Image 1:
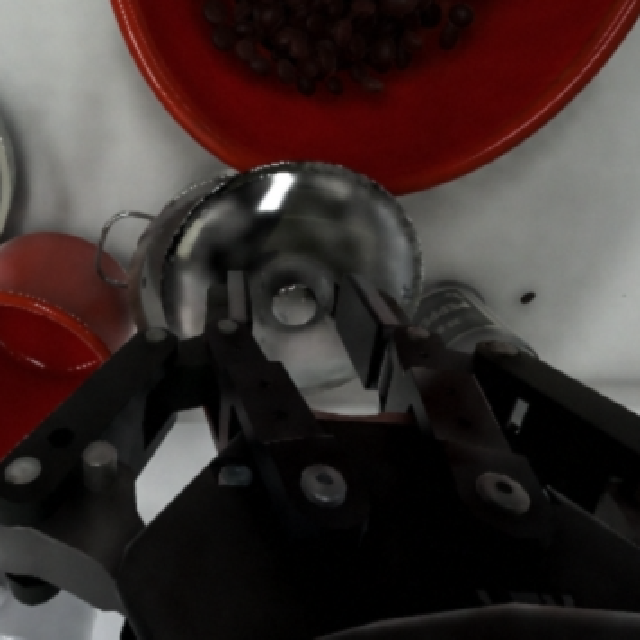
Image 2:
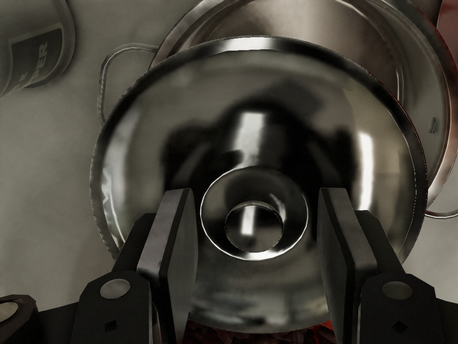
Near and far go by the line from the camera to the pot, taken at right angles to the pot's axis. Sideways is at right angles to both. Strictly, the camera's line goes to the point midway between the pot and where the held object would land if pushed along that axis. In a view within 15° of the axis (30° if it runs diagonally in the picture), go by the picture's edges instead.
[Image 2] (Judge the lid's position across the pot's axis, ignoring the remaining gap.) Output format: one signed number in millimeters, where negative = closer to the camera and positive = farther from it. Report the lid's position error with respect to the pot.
11.2

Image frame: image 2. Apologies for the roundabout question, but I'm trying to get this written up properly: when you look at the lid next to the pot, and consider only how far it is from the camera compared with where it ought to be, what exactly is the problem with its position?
It's too far from the camera

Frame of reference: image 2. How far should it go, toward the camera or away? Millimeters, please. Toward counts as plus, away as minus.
+11.2 mm

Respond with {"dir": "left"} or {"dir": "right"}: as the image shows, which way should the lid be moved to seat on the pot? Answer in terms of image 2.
{"dir": "right"}

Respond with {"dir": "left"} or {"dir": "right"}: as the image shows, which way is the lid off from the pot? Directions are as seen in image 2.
{"dir": "left"}

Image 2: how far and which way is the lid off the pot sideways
11.8 mm left
